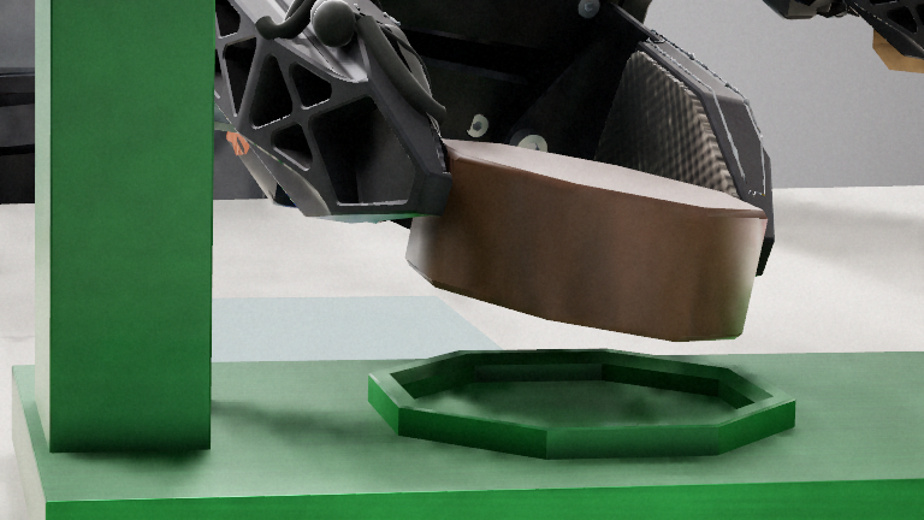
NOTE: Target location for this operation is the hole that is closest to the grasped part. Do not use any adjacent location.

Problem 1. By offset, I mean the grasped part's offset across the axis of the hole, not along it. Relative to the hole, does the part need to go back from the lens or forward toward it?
Forward toward the lens, 5.4 mm.

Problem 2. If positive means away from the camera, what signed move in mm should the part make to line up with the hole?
-5.4 mm

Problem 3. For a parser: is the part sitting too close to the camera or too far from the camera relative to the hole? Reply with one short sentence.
It is too far from the camera.

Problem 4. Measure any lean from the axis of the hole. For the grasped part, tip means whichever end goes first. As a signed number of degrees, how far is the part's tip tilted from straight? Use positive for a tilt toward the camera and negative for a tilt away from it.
+1.9°

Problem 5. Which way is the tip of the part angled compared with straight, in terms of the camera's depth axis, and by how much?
Toward the camera, 1.9°

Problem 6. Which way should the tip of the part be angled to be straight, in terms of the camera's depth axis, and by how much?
Away from the camera, 1.9°

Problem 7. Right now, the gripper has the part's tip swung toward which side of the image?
Left

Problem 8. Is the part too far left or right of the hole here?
left
